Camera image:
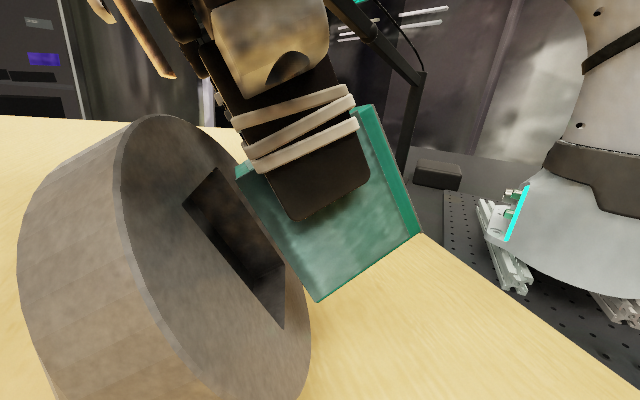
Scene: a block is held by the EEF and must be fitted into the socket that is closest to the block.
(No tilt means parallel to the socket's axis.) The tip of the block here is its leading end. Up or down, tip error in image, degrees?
Down 5°
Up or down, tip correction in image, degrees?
Up 5°
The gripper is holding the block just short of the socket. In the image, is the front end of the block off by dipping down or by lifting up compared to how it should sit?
down
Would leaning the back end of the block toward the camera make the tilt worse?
No
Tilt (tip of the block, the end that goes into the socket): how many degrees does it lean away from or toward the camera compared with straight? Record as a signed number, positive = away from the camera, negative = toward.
-14°
